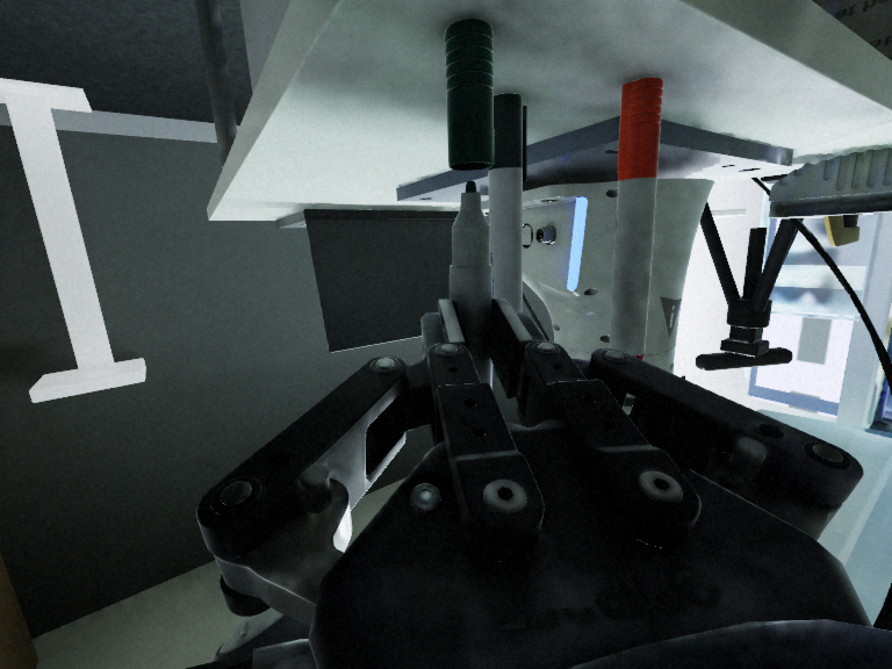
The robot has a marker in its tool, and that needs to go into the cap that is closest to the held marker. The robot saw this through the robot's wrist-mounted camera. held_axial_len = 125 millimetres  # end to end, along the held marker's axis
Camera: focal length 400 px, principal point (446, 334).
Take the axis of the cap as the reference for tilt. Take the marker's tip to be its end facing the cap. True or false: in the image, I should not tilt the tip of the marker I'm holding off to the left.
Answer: False
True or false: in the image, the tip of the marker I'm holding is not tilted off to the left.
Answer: True
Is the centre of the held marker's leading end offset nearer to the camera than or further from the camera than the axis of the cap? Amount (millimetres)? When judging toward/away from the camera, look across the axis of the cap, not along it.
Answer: Unclear from this view: somewhere between 7.0 mm nearer and 3.0 mm further. A closer look or another angle would help.
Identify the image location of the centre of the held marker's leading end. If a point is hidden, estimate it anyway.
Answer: (470, 180)
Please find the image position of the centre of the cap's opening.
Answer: (471, 166)
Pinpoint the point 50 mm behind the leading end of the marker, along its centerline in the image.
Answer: (471, 316)
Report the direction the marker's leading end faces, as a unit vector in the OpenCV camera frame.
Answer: [-0.02, -0.96, -0.28]
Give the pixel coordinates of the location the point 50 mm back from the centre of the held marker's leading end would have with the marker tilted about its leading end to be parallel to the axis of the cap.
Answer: (475, 317)
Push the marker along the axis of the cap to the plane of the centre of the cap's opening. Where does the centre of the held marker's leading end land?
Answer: (470, 166)
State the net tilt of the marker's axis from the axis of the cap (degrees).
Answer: 3.6°
